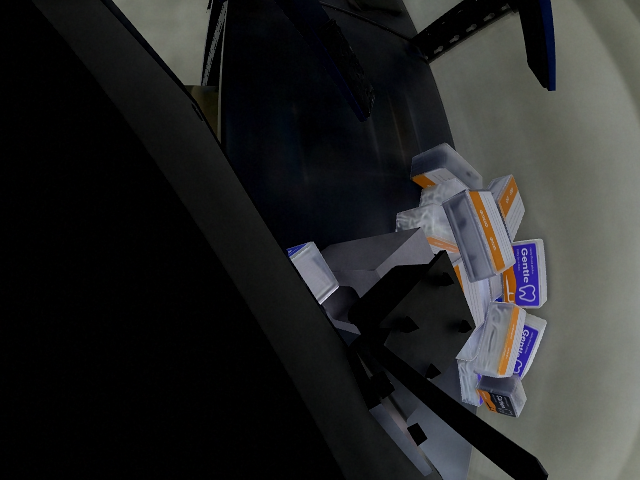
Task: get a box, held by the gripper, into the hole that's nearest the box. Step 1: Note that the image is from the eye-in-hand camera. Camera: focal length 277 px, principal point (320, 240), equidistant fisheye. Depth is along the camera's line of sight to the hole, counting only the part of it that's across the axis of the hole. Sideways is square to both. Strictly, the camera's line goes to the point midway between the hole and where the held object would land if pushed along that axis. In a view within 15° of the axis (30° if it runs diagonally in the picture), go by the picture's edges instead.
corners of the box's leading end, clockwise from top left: (278, 251), (314, 240), (341, 283), (301, 285)
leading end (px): (306, 265)
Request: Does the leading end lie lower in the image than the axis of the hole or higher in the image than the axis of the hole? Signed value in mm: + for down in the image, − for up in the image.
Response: -37.8
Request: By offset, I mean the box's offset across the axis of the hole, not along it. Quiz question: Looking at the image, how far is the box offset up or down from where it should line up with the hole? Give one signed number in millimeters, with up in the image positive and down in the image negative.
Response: +37.8 mm
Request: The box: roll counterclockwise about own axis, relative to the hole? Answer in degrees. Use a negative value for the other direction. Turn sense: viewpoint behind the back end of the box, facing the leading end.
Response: 0
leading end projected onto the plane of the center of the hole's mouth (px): (312, 262)
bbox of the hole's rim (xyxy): [310, 283, 379, 330]
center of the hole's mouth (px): (341, 305)
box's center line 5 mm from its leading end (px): (302, 269)
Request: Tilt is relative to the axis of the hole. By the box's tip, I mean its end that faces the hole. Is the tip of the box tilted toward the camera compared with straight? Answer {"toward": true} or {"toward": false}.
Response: {"toward": false}
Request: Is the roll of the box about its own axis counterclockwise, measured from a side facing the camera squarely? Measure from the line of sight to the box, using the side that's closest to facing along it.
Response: no
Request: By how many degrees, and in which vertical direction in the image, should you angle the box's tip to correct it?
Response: 3° down
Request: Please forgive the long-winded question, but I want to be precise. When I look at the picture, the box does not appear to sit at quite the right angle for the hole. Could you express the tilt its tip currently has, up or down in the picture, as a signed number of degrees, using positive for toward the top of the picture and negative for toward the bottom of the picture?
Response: +3°
